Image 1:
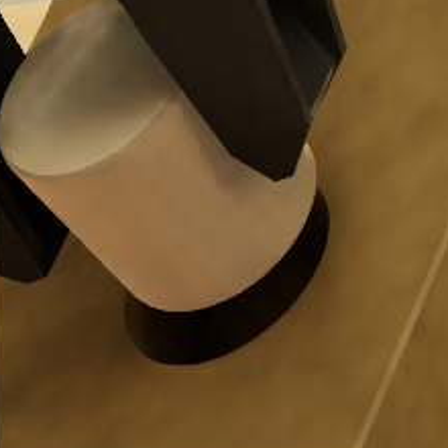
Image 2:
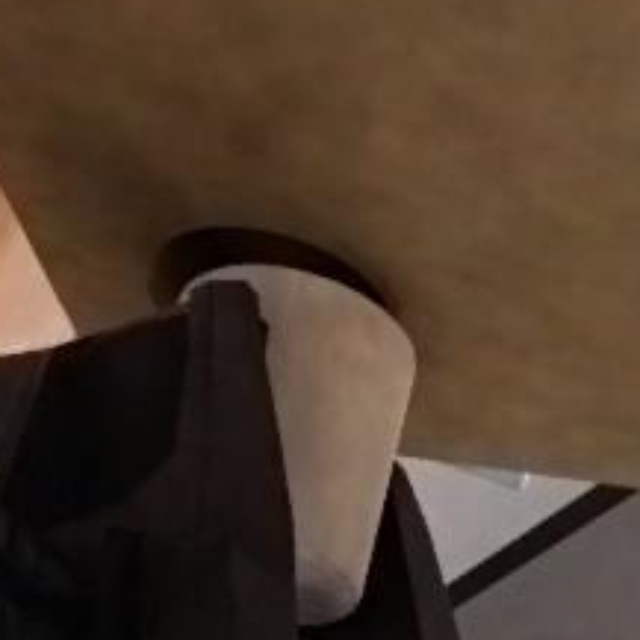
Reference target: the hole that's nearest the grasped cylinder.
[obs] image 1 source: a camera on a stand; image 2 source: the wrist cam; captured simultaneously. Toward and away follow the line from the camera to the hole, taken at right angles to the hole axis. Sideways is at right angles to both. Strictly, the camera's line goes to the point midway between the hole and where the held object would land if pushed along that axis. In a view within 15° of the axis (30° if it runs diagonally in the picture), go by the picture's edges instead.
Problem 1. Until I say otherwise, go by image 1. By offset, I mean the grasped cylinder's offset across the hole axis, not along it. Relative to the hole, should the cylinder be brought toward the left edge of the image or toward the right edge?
It should be brought toward the left edge.
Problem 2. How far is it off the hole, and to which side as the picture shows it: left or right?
3.6 mm to the right
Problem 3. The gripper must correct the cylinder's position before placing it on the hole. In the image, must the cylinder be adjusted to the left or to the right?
To the left
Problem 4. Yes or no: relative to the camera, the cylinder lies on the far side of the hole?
Yes
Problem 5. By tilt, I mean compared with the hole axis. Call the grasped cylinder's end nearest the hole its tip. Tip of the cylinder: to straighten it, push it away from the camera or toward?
Toward
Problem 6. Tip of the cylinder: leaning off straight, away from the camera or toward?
Away
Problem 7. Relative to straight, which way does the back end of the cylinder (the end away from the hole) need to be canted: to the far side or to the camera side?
Far side
